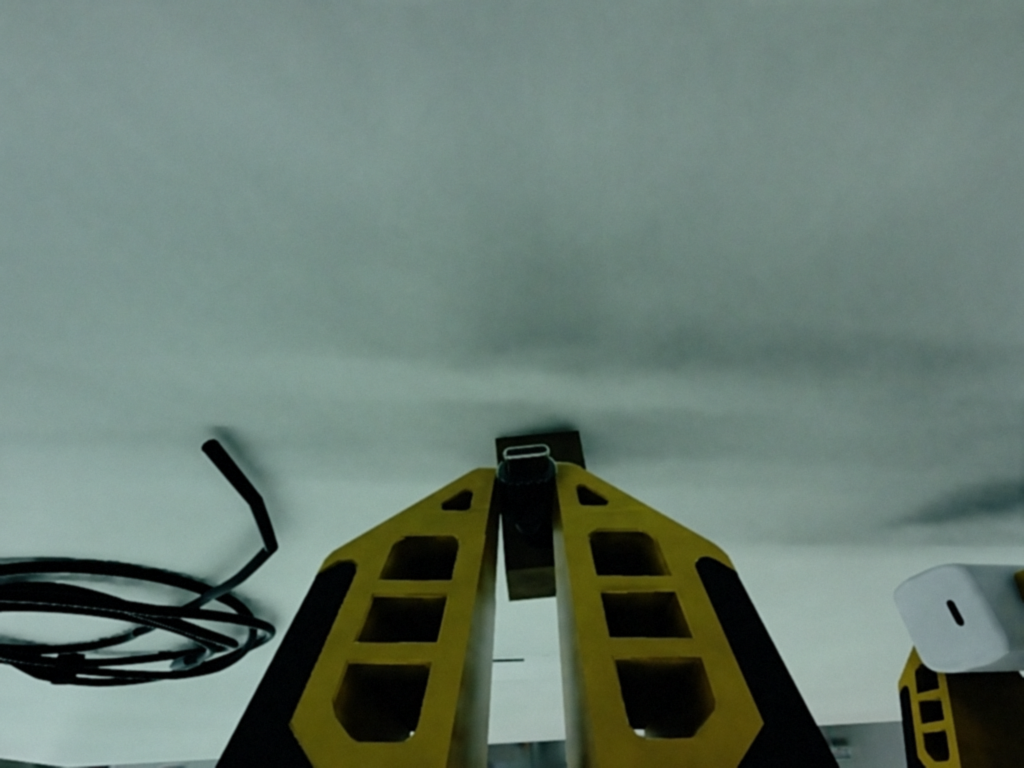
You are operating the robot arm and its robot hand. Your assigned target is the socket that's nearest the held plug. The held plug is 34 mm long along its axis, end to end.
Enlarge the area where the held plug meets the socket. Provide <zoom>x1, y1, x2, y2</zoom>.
<zoom>440, 430, 640, 630</zoom>
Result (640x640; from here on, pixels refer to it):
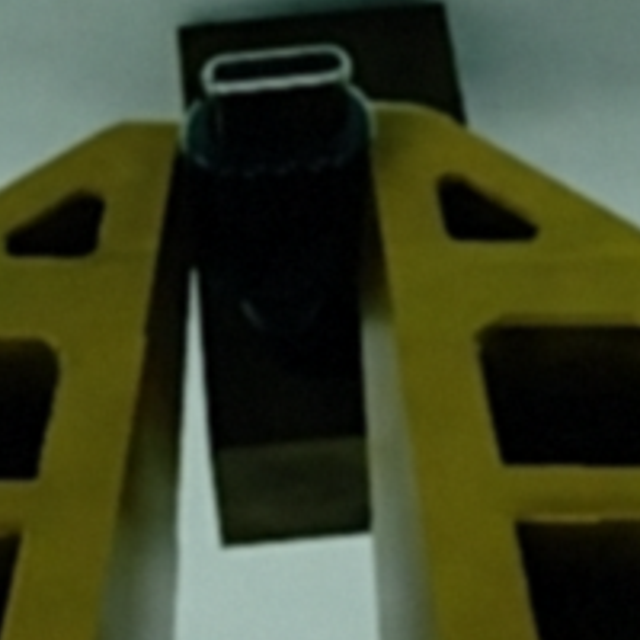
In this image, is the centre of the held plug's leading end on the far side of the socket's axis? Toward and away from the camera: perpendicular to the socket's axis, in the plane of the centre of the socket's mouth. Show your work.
Leading end at (282, 305), socket at (354, 327)
Gap along the axis ≈ 12.5 mm
Pushed straight in, it lands at (284, 372)
Its miss has a component of 46.6 px towards the camera
Scale that way ≈ 12.27 px/mm
Offset = 46.6 / 12.27 = 3.8 mm
=> no
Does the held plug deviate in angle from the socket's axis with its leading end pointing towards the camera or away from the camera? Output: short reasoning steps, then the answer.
Leading end at (282, 305)
30 mm back along its center line: (277, 103)
If it were straight, that would be at (276, 90)
The difference has a component of 12.8 px towards the camera
At about 14.95 px/mm, that's 12.8 / 14.95 = 0.9 mm
Its rear end leans asin(0.9 / 30) = 2° that way, so its leading end points away from the camera
=> away
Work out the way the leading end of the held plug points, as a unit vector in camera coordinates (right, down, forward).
[0.03, 0.60, 0.80]
